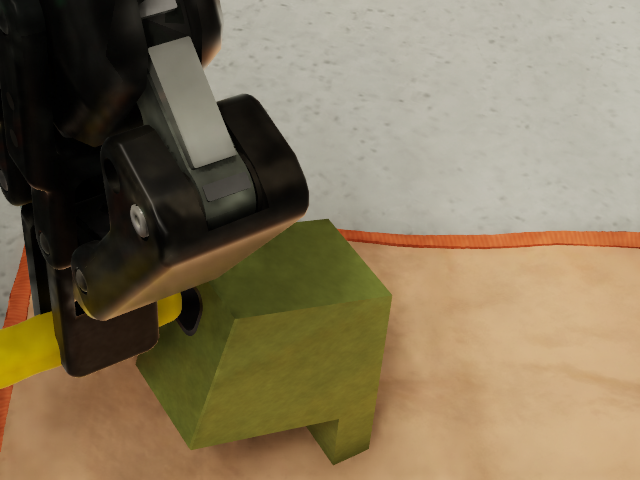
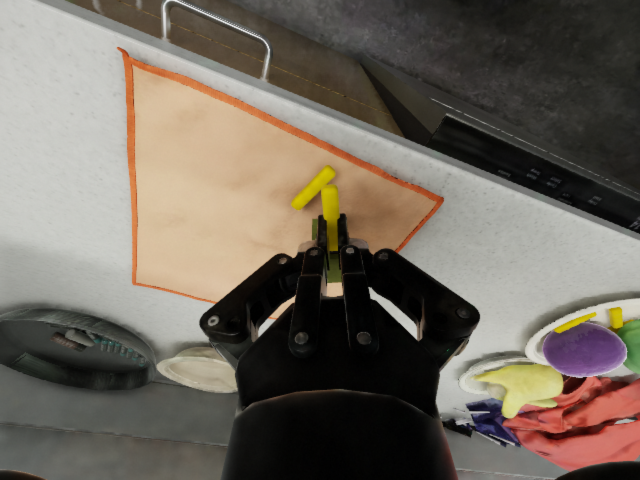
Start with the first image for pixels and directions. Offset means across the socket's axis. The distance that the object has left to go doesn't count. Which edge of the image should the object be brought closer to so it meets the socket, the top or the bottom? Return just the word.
bottom

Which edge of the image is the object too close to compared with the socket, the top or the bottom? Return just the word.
top

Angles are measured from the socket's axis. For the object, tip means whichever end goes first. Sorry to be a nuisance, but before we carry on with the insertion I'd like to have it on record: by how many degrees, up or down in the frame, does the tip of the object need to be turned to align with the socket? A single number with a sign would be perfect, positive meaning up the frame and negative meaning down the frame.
-12.6°

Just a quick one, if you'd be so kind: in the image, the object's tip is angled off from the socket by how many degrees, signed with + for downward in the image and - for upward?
-12.6°

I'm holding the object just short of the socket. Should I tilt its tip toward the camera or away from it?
Away from the camera.

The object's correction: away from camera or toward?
Away from the camera.
